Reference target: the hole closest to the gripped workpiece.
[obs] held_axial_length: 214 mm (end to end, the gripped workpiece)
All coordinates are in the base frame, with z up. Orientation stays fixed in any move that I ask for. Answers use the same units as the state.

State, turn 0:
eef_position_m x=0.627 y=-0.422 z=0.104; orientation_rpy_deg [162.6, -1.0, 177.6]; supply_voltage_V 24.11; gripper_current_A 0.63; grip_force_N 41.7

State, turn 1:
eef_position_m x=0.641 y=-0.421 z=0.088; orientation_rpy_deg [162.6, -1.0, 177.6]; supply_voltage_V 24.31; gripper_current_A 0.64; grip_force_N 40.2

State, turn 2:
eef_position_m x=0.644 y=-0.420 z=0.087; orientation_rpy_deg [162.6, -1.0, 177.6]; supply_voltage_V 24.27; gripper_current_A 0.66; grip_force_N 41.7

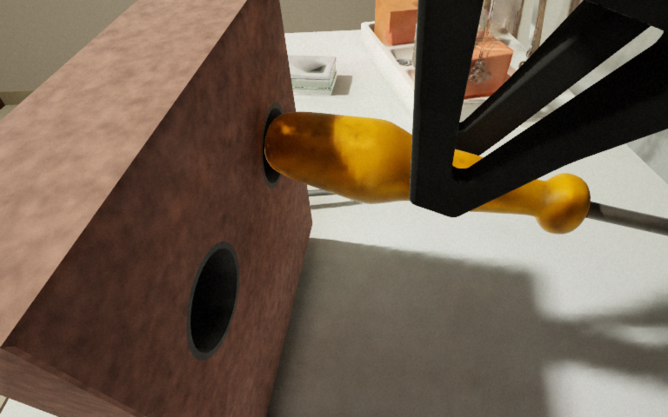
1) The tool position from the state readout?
x=0.644 y=-0.420 z=0.087
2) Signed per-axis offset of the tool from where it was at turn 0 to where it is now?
x=0.017 y=0.002 z=-0.017
